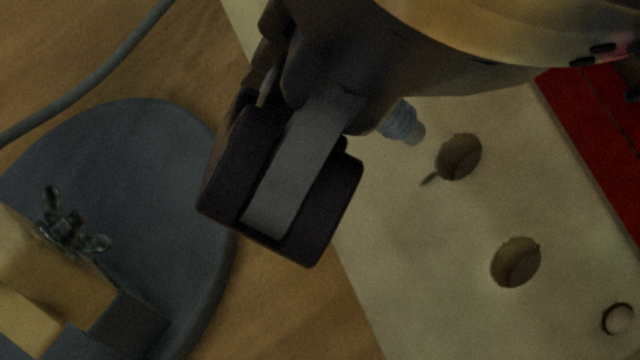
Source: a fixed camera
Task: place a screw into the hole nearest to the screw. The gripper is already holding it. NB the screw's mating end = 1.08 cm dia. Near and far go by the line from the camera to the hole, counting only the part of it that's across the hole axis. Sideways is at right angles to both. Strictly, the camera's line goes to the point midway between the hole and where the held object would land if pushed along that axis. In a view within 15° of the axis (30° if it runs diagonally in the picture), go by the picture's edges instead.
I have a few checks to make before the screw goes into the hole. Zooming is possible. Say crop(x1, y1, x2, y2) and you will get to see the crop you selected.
crop(390, 90, 540, 240)
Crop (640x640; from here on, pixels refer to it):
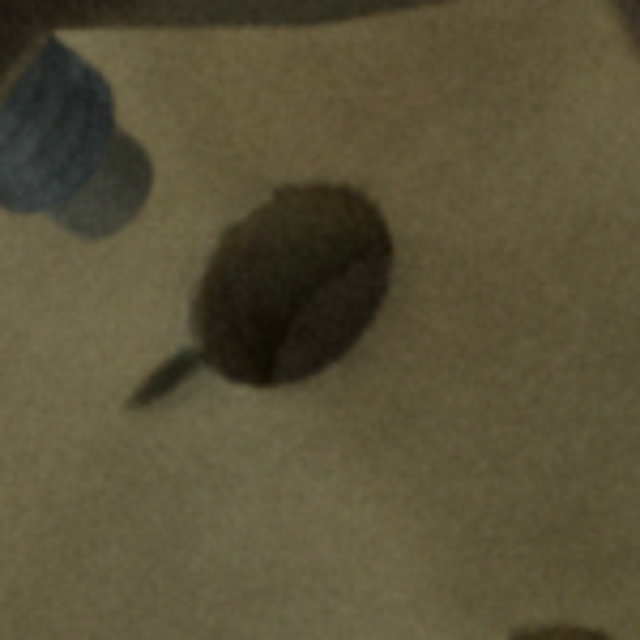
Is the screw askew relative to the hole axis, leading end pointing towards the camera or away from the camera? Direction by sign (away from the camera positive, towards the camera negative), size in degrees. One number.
-3
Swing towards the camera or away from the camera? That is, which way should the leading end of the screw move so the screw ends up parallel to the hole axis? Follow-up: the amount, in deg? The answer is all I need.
3 deg away
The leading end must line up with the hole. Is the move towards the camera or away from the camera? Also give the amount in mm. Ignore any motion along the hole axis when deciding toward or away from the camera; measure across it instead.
4.8 mm towards
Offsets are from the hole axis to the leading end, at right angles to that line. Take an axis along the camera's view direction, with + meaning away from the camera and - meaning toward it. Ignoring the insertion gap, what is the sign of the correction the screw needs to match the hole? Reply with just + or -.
-
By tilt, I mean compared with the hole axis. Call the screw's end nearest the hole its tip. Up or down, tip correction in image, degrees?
Down 2°
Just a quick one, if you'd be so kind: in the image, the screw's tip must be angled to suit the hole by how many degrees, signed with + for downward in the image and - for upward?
+2°
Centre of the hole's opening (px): x=291, y=283
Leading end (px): x=109, y=193
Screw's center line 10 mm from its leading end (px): x=16, y=118
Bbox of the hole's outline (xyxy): [192, 183, 391, 385]
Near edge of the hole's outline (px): x=354, y=340
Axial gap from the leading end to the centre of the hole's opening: 12.8 mm
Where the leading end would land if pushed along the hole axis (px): x=213, y=286
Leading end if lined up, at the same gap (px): x=188, y=189
